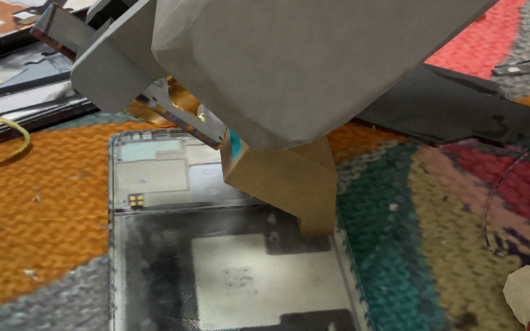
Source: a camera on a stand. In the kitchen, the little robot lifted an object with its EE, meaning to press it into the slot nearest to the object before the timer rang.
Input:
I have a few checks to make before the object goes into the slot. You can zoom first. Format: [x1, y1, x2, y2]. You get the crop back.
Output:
[100, 20, 280, 200]
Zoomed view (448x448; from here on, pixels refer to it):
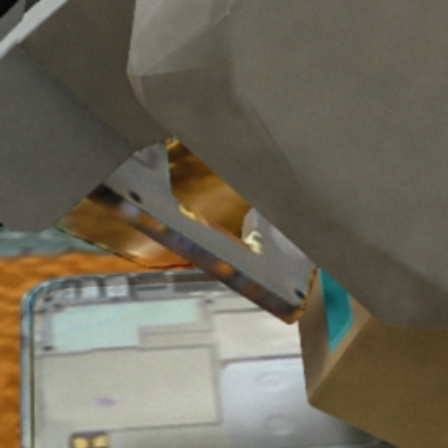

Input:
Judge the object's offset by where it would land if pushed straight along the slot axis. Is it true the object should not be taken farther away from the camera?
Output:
No

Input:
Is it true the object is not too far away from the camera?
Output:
Yes

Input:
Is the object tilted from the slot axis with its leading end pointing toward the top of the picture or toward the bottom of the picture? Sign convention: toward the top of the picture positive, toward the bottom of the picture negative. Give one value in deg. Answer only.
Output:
-7

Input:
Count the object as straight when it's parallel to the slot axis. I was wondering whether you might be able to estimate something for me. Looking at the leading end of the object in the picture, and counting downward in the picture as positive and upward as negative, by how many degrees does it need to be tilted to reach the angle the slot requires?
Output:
-7°

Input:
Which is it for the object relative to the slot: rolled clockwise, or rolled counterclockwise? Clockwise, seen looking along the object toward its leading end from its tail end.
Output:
Clockwise

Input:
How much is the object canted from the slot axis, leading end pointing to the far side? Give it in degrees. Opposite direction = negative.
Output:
-3

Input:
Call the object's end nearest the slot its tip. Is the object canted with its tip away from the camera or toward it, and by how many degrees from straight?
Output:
Tip toward the camera, 3°

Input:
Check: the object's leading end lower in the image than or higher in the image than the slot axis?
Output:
Lower
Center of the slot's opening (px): [334, 289]
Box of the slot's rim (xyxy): [319, 237, 350, 343]
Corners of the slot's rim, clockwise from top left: [338, 237], [350, 317], [331, 343], [319, 262]
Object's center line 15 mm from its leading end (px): [214, 226]
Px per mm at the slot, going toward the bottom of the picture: 8.0
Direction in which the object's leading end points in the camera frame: [0.79, 0.52, 0.33]
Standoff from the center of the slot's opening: 3.4 mm
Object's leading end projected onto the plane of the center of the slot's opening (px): [336, 302]
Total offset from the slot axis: 3.0 mm
